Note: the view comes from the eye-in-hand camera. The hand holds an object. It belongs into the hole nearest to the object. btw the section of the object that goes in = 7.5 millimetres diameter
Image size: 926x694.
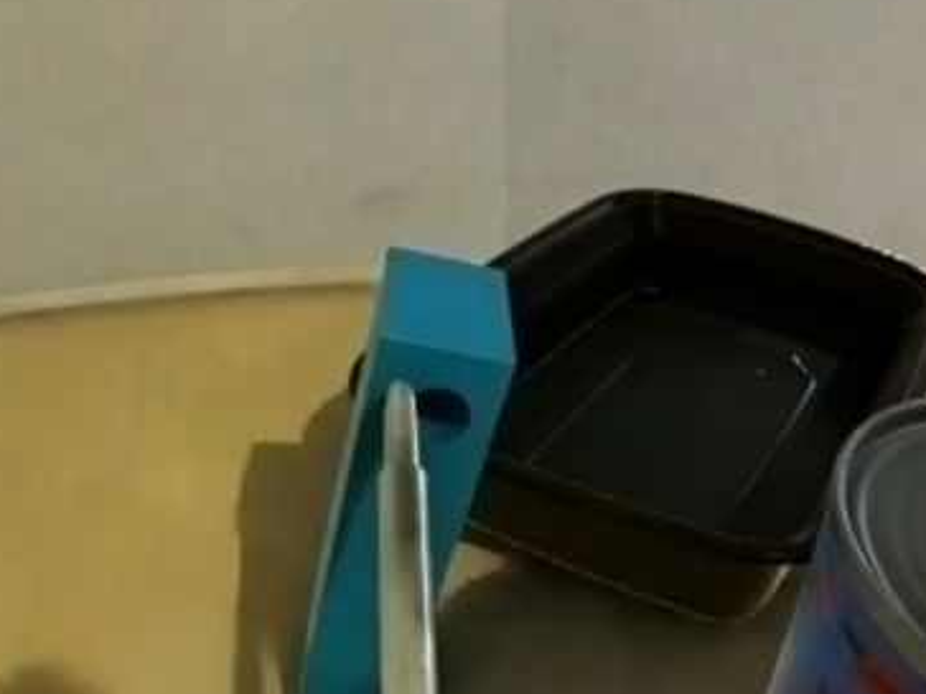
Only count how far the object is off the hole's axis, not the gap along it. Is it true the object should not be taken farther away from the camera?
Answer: No

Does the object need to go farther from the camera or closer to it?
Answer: Farther from the camera, by 9.3 mm.

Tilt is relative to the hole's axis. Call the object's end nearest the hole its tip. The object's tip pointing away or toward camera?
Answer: toward

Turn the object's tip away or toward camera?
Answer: away

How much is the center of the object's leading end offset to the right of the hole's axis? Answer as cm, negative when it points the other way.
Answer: -0.69

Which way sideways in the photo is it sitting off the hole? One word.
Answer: left

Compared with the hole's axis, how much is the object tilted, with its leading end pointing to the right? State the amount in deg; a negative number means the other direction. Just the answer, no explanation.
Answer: -3

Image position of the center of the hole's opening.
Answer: (437, 416)

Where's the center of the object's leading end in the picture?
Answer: (398, 381)

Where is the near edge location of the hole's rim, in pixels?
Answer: (438, 388)

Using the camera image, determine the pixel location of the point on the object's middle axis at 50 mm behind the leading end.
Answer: (407, 627)

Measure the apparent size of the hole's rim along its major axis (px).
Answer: 66 px

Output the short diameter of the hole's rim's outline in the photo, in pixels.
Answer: 55 px

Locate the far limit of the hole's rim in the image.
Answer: (436, 443)

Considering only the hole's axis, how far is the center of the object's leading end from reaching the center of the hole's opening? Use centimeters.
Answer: 0.38 cm

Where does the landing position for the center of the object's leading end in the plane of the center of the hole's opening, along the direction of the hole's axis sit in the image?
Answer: (399, 370)

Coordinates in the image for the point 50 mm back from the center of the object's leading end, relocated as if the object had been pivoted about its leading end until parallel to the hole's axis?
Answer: (385, 576)
